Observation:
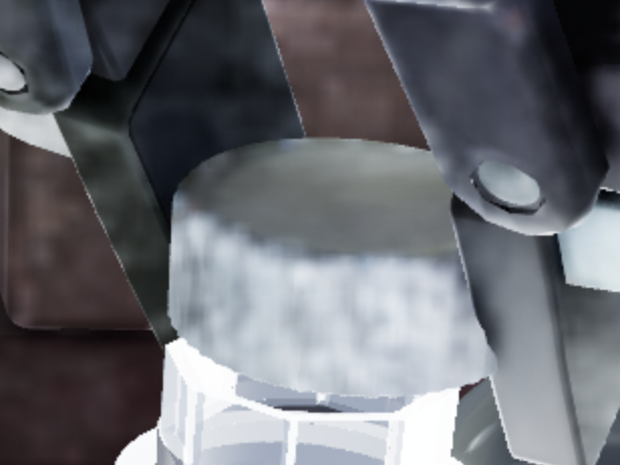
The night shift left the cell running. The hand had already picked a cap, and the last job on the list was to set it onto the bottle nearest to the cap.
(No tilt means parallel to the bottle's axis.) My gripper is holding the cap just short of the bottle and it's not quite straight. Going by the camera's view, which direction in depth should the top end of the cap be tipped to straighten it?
Away from the camera

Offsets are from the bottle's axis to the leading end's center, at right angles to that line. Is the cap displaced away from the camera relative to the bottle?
Yes

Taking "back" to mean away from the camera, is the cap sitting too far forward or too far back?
too far back

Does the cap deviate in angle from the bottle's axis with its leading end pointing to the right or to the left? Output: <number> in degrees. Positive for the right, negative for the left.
1

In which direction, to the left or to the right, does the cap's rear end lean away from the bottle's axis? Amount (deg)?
left, 1°
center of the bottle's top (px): (312, 365)
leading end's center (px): (347, 322)
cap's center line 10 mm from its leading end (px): (355, 209)
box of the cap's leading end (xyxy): [168, 254, 524, 400]
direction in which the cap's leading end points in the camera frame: [-0.10, 0.85, 0.51]
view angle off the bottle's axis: 69°
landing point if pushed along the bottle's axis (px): (343, 357)
